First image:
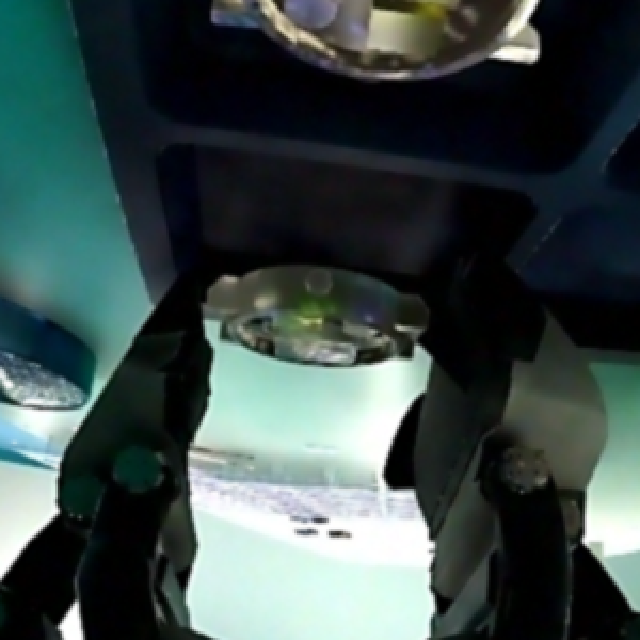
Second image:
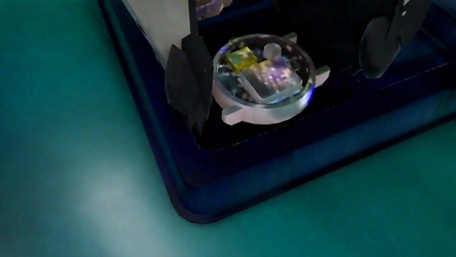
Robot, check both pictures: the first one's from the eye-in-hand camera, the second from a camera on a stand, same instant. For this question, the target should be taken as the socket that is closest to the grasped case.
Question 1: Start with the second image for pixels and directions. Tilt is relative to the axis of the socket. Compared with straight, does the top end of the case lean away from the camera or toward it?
toward
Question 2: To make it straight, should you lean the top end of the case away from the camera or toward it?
away
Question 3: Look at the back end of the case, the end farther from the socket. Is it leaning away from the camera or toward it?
Toward it
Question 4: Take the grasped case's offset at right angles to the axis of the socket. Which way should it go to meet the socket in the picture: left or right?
Left
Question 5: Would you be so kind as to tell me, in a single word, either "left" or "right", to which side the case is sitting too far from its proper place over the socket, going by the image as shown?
right
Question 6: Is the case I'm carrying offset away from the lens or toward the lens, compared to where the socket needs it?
It's offset toward the lens.
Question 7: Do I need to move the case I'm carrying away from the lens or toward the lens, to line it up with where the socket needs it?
I need to move it away from the lens.
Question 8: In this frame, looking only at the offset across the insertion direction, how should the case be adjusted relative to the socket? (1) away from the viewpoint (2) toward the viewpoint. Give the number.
1
